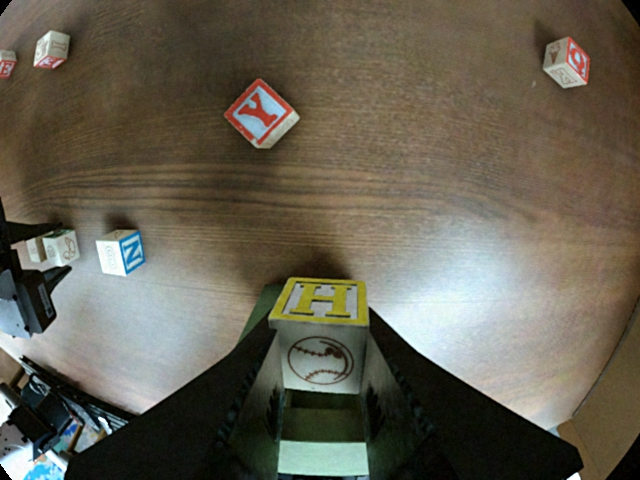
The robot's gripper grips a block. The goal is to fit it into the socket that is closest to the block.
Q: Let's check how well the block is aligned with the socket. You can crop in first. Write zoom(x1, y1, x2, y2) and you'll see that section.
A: zoom(200, 250, 430, 480)
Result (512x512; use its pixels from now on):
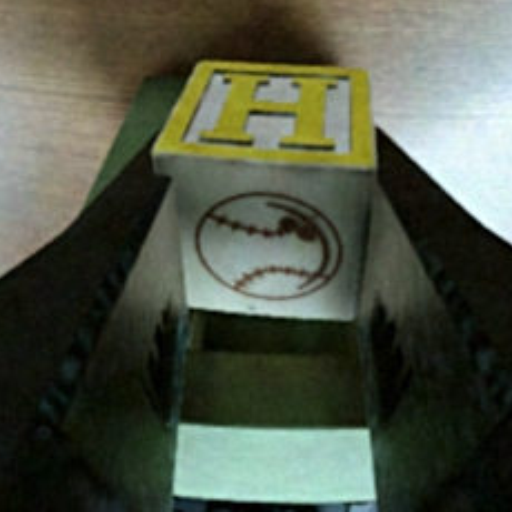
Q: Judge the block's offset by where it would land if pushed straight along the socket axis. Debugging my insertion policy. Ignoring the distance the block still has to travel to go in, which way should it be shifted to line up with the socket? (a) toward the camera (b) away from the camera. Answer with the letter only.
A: b
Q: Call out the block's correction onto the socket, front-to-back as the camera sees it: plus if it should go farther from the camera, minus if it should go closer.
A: +7.7 mm
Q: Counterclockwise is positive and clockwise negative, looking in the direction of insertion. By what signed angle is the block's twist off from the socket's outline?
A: -4.7°
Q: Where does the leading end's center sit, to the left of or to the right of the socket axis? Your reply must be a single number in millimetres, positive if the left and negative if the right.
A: -0.3
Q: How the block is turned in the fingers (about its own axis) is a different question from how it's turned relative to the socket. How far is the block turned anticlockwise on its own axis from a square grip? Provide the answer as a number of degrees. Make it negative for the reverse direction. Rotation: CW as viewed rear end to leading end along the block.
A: -8.0
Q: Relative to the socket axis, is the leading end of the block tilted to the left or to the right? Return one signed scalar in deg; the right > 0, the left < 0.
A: 0.2
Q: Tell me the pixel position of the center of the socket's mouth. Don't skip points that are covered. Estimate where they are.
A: (271, 296)
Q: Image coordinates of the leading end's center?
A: (273, 254)
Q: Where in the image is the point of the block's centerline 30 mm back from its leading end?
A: (273, 106)
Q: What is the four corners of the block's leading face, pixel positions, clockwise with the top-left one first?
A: (207, 196), (358, 206), (358, 322), (169, 305)
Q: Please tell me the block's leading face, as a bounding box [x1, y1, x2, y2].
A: [169, 196, 358, 322]
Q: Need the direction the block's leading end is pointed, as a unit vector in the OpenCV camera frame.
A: [0.00, 0.96, 0.30]
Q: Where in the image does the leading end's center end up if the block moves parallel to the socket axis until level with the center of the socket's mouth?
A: (272, 324)
